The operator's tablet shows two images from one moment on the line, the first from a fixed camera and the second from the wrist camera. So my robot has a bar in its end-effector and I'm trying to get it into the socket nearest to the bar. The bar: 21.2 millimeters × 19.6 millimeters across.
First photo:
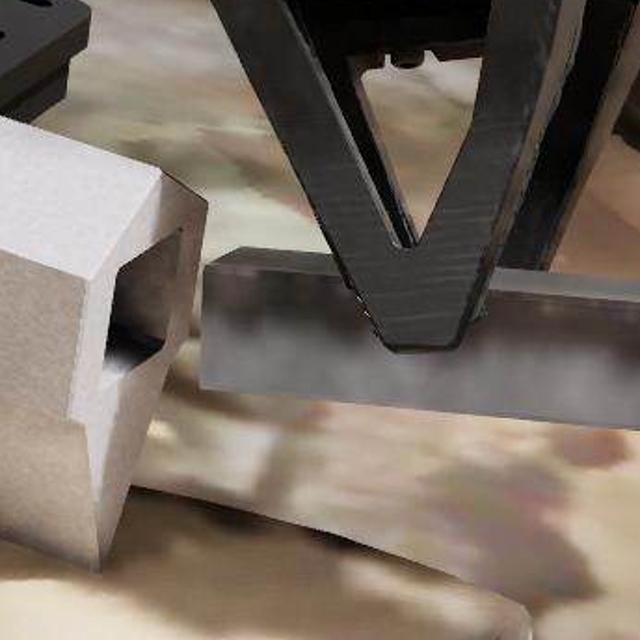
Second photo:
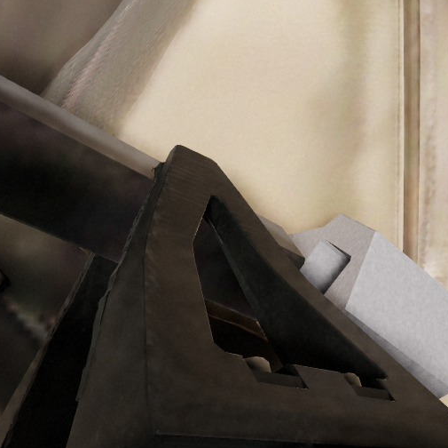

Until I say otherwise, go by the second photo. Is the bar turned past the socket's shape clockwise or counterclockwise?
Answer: clockwise

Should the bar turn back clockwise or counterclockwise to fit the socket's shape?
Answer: counterclockwise

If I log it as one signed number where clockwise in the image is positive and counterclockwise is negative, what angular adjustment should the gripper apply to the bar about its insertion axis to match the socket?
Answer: -10.3°

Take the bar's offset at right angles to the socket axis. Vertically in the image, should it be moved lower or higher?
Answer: Higher

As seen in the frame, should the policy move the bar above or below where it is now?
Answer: Above

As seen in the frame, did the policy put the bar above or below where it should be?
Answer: Below

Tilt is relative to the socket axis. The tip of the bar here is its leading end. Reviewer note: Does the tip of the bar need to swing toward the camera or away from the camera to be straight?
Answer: The tip needs to swing 10.2° toward the camera.

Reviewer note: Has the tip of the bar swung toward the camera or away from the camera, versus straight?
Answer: The tip has swung 10.2° away from the camera.

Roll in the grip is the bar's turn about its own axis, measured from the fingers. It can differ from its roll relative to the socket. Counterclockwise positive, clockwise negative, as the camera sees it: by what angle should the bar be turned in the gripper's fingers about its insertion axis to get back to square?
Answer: -22.8°

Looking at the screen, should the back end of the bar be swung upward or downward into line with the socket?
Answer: upward

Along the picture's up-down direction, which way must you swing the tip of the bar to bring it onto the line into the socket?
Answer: Downward

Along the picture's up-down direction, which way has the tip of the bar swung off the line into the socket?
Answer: Upward
